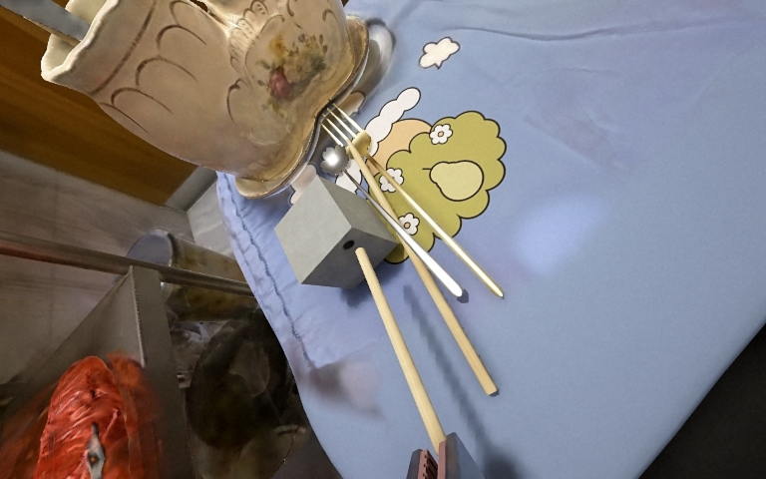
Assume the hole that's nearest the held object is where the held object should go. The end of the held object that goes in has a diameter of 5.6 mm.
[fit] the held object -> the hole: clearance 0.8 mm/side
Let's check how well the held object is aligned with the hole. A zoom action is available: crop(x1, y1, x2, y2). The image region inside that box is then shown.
crop(290, 210, 390, 310)
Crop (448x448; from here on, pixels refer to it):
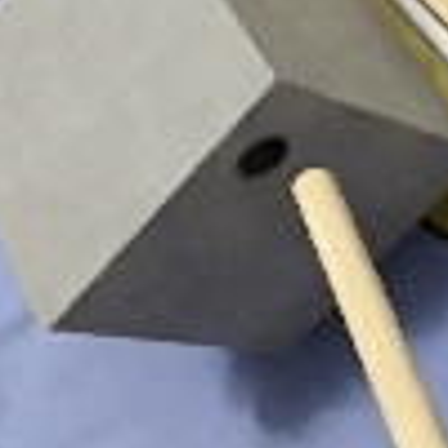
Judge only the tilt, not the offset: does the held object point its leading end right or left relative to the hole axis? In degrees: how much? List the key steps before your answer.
Leading end at (310, 177)
30 mm back along its center line: (395, 379)
If it were straight, that would be at (430, 361)
The difference has a component of 38.6 px left
At about 8.67 px/mm, that's 38.6 / 8.67 = 4.5 mm
Its rear end leans asin(4.5 / 30) = 9° that way, so its leading end points right
Final answer: right, 9°
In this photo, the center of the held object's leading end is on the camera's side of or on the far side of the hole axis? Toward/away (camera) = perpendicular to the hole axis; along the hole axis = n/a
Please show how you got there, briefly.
Leading end at (310, 177), hole at (262, 157)
Gap along the axis ≈ 9.6 mm
Pushed straight in, it lands at (276, 125)
Its miss has a component of 19.6 px towards the camera
Scale that way ≈ 4.21 px/mm
Offset = 19.6 / 4.21 = 4.7 mm
Final answer: camera's side
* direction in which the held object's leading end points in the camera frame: [-0.37, -0.76, 0.53]
